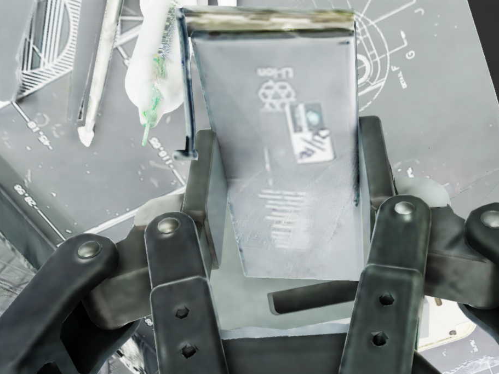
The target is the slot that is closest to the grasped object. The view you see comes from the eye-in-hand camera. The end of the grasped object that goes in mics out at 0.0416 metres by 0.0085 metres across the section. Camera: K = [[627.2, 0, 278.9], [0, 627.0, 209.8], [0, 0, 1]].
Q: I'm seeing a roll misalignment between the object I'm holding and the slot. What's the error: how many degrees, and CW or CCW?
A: 15.8° CW
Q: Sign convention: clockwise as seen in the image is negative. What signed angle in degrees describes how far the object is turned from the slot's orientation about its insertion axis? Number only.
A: -15.8
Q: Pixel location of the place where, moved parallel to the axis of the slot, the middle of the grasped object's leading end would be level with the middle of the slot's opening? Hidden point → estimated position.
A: [309, 315]
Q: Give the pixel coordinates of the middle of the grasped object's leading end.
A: [303, 272]
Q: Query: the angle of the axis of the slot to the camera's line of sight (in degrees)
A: 46.7
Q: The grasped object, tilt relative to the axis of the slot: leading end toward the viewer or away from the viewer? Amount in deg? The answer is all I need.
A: 8.3° away
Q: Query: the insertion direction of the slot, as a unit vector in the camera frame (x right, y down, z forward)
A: [0.12, 0.81, 0.58]
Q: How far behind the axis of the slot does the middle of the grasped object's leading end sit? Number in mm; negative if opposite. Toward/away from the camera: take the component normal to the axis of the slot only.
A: -10.7
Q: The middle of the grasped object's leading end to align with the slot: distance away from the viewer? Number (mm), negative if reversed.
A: 10.7
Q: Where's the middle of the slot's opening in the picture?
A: [331, 293]
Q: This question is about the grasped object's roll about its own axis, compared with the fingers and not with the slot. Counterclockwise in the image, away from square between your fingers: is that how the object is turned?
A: No
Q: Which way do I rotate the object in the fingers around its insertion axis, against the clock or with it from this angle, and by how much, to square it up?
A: Against the clock, 6.5°
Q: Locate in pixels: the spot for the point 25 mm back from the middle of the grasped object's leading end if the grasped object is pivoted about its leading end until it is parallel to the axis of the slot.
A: [296, 215]
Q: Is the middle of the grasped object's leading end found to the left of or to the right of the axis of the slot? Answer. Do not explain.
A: left
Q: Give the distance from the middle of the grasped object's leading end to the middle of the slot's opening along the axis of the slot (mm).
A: 21.2
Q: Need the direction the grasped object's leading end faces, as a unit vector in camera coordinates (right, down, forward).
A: [0.10, 0.72, 0.69]
